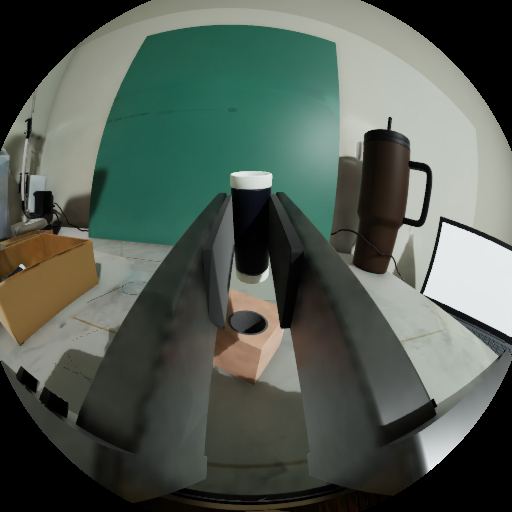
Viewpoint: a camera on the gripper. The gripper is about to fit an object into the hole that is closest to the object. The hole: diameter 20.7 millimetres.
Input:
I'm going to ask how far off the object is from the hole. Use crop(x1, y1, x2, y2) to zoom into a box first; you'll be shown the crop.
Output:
crop(140, 160, 430, 450)
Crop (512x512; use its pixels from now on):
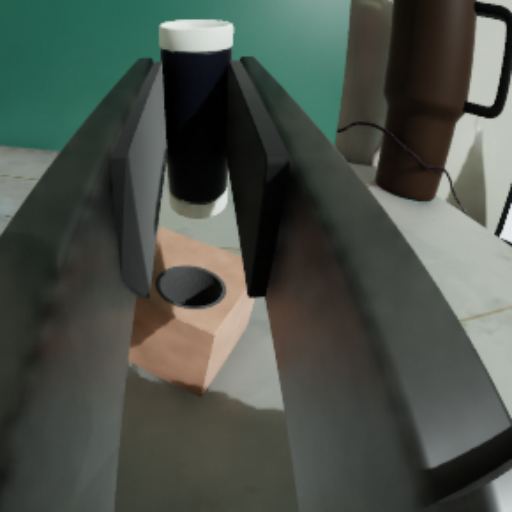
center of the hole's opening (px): (191, 285)
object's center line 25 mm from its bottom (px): (197, 133)
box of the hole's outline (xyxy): [159, 267, 222, 306]
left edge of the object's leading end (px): (169, 199)
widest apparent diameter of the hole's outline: 63 px
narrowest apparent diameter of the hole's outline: 38 px
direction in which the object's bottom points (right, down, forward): [0.00, 0.85, 0.53]
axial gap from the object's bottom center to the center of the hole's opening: 24.7 mm
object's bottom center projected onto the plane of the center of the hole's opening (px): (190, 262)
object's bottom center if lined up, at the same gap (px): (200, 220)

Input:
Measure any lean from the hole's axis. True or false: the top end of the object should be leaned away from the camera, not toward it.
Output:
True

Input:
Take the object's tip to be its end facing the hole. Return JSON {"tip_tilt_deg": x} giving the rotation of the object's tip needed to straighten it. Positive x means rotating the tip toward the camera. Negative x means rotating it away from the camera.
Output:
{"tip_tilt_deg": 14}

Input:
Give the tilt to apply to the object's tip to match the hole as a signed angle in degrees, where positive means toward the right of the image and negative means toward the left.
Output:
-6°

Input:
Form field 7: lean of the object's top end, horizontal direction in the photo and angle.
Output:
Left, 6°

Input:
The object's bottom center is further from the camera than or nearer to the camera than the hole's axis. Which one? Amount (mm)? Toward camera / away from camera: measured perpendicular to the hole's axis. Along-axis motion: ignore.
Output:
13.8 mm further

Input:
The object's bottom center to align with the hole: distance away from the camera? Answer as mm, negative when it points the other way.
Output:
-13.8
